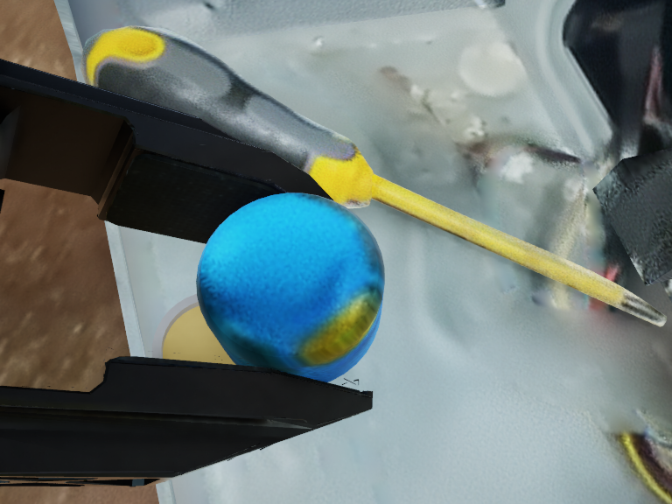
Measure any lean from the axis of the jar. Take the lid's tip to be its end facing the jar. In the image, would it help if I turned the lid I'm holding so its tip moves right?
No
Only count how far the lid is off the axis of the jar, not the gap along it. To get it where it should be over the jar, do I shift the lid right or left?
left
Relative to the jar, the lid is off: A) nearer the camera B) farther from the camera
B
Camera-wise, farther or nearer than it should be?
Farther
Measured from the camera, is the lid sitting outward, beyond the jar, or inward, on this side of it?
Outward
